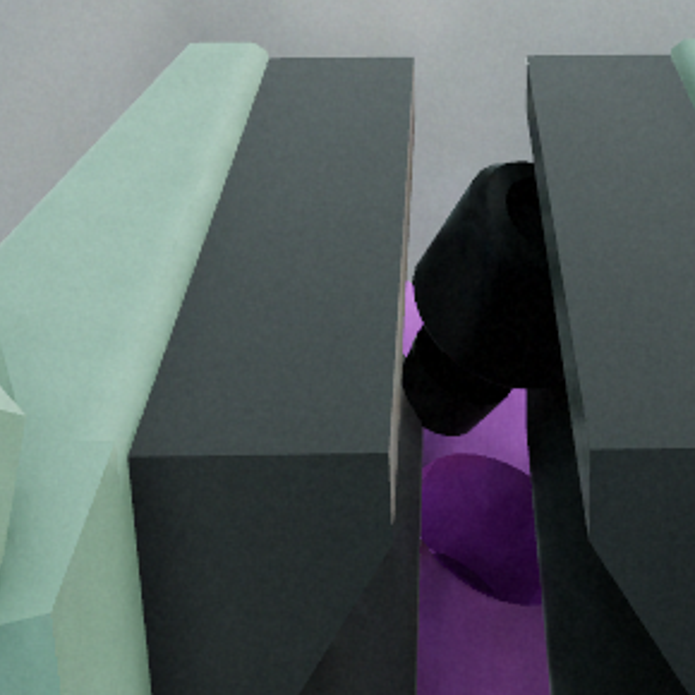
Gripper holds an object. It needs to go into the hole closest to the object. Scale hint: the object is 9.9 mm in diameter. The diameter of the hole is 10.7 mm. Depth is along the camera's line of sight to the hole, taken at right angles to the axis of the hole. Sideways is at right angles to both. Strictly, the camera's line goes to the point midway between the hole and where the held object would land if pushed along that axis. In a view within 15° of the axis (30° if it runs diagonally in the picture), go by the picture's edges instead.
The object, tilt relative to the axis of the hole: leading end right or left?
Left
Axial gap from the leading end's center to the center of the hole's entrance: 3.4 mm

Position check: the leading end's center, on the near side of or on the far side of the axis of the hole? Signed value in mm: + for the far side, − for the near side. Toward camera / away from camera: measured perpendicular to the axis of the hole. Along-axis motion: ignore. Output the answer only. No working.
1.5

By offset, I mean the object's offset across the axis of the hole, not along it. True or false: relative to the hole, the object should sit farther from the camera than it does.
False

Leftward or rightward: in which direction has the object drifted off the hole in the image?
Leftward

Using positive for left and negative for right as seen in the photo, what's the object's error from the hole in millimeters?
+6.8 mm
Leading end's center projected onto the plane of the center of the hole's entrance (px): (407, 444)
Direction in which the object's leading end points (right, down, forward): [-0.49, 0.60, 0.63]
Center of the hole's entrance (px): (498, 527)
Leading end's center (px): (433, 405)
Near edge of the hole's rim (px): (463, 583)
